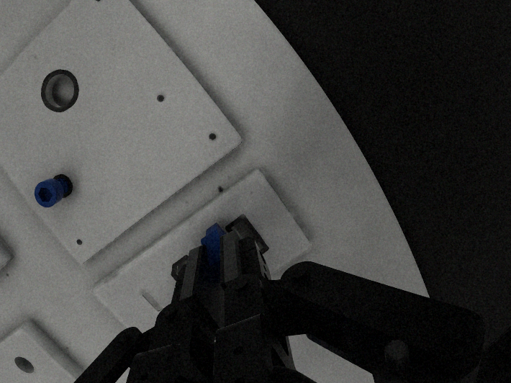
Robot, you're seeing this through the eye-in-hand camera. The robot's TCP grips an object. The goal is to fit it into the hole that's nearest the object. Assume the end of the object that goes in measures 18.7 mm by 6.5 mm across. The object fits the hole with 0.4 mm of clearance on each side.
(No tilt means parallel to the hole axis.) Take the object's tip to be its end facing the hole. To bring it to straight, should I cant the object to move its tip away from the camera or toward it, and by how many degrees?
Tip away from the camera, 6°
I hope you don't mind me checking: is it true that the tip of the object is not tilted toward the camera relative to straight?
No
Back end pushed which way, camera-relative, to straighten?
Toward the camera.
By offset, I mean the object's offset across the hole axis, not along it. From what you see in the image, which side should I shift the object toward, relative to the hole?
The right
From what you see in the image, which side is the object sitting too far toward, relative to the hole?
The left
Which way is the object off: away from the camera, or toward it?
toward
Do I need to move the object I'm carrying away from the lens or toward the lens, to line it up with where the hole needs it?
I need to move it away from the lens.
